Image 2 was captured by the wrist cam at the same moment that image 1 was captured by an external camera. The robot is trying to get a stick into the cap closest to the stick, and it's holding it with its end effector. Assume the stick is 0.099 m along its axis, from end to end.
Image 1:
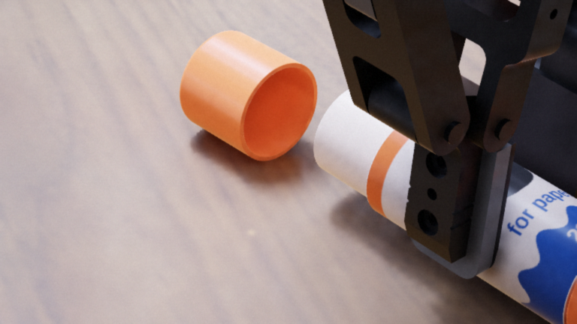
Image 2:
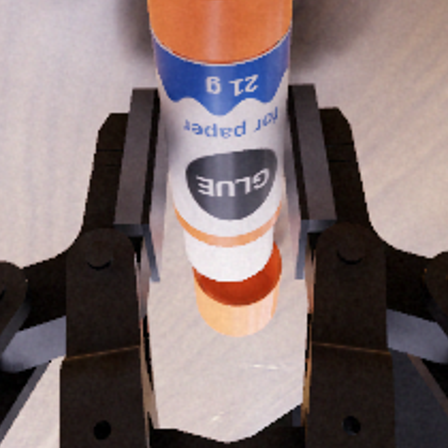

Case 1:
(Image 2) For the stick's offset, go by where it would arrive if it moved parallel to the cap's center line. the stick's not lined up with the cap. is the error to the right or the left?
to the left

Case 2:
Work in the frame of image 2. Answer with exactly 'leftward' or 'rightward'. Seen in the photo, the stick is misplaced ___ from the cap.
leftward

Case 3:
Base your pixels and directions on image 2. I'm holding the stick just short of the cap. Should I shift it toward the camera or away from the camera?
I should shift it away from the camera.

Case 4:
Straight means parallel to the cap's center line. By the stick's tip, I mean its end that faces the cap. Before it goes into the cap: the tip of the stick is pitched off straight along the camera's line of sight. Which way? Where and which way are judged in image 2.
Toward the lens

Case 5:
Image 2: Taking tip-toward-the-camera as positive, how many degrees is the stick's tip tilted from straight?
3 degrees
